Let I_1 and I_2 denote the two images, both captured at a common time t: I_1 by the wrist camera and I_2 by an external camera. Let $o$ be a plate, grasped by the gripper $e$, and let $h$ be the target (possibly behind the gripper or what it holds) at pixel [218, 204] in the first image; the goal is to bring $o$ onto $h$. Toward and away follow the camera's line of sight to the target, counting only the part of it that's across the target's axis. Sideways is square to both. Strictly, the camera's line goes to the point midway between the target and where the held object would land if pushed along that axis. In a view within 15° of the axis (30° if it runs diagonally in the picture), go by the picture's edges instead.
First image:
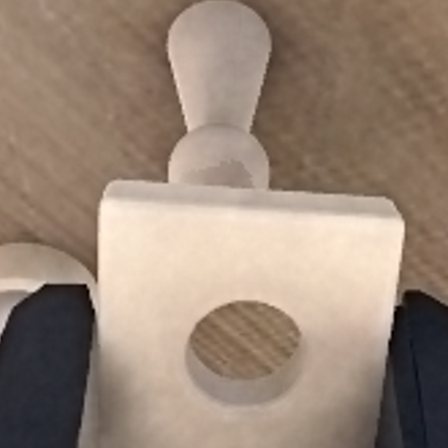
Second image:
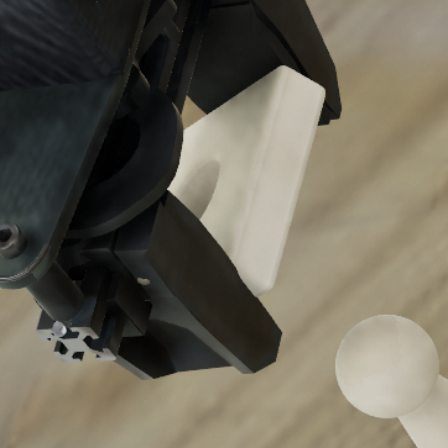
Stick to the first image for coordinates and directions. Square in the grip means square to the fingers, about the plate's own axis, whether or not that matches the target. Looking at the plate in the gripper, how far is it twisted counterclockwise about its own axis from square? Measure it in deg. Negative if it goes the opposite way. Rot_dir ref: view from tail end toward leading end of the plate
-3

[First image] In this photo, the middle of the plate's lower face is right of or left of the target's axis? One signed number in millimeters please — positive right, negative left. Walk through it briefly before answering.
Leading end at (241, 326), target at (218, 204)
Gap along the axis ≈ 36.3 mm
Pushed straight on, it lands at (238, 184)
Its miss has a component of 20.1 px right
Scale that way ≈ 5.35 px/mm
Offset = 20.1 / 5.35 = 3.8 mm
Final answer: 3.8

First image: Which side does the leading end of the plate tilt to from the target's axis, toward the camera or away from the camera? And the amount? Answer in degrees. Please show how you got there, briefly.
Leading end at (241, 326)
10 mm back along its center line: (243, 356)
If it were straight, that would be at (242, 375)
The difference has a component of 16.1 px toward the camera
At about 4.48 px/mm, that's 16.1 / 4.48 = 3.6 mm
Its tail end leans asin(3.6 / 10) = 21° that way, so its leading end points away from the camera
Final answer: 21° away

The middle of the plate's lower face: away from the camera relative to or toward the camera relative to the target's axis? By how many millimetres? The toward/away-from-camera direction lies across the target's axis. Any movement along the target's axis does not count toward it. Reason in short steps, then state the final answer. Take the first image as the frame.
The first image: leading end at (241, 326), target at (218, 204)
The second image: leading end at (235, 227), target at (360, 340)
Let g be the gap along the axis, d the offset away from the first image's camera, and s the offset to the right in the first image
s ≈ 3.8 mm
In the first image it looks 19.0 mm out along the axis: 0.63 g + 0.78 d - 0.01 s = 19.0
In the second image it looks 30.9 mm out along the axis: 0.74 g - 0.48 d + 0.47 s = 30.9
Solving: g = 36.2 mm, d = -4.8 mm
Final answer: 4.8 mm toward

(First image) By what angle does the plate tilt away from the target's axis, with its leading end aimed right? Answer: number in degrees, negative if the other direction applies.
-1
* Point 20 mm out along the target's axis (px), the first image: (218, 278)
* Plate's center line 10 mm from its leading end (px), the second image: (190, 202)
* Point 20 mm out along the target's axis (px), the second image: (302, 285)
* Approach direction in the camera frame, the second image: [0.55, 0.53, 0.65]
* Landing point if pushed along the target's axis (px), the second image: (342, 328)

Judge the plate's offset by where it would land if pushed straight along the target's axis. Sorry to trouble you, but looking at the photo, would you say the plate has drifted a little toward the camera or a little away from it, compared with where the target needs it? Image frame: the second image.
away

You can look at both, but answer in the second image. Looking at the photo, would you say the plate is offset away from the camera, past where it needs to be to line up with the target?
Yes
